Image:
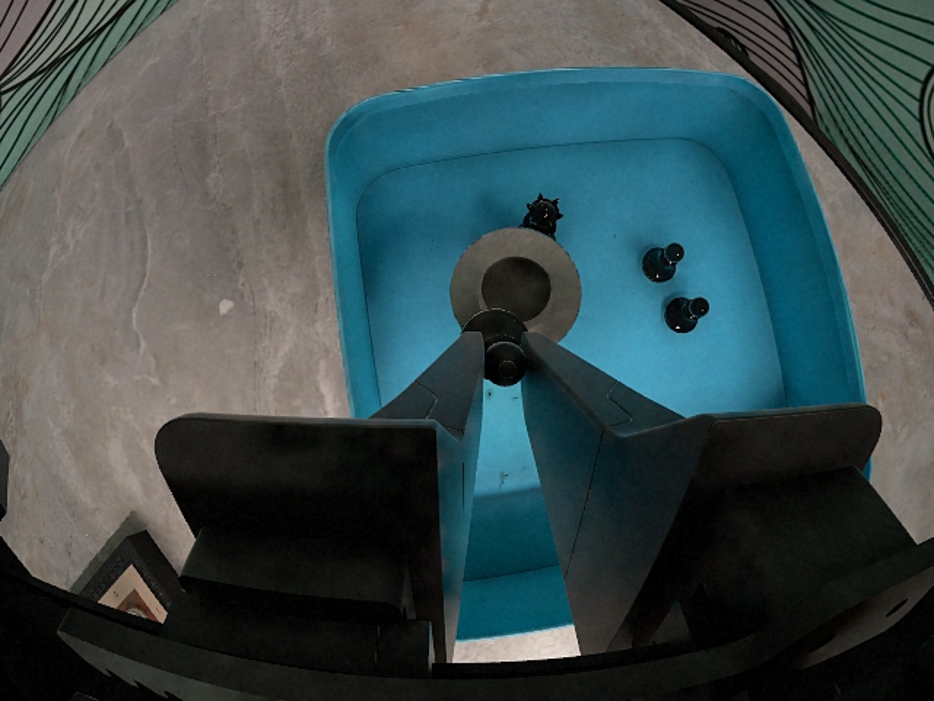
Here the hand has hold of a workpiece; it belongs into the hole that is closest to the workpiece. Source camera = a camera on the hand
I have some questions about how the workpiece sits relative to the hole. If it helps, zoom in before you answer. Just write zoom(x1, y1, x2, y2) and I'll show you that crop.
zoom(360, 210, 660, 510)
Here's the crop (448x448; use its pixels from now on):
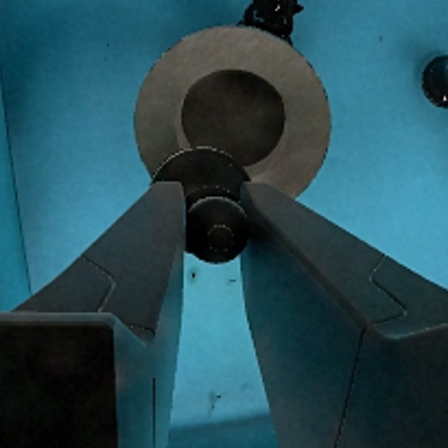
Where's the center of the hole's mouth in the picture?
[232, 125]
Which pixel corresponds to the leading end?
[199, 197]
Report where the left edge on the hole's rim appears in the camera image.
[175, 124]
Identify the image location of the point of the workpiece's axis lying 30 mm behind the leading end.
[217, 233]
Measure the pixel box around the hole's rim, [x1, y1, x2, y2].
[175, 69, 289, 181]
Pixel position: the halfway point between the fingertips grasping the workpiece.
[204, 213]
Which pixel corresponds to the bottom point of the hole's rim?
[231, 181]
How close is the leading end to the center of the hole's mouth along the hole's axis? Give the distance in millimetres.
Hard to tell from nearly end-on: about 0 to 10 mm. A look from the side would help.
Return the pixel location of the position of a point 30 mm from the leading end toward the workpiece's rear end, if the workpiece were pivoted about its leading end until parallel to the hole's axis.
[186, 248]
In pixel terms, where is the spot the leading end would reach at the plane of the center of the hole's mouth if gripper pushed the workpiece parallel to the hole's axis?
[200, 194]
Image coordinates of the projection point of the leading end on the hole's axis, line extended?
[232, 127]
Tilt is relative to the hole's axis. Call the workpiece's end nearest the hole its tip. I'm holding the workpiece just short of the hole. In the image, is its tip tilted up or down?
Down
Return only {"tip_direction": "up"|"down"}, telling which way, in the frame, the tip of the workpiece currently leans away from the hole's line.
{"tip_direction": "down"}
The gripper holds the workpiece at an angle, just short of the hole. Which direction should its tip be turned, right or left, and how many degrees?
Right, 9 degrees
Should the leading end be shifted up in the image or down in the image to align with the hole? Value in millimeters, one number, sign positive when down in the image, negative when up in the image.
-13.3
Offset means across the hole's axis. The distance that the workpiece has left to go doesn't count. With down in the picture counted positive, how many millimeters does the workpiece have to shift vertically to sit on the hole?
-13.3 mm
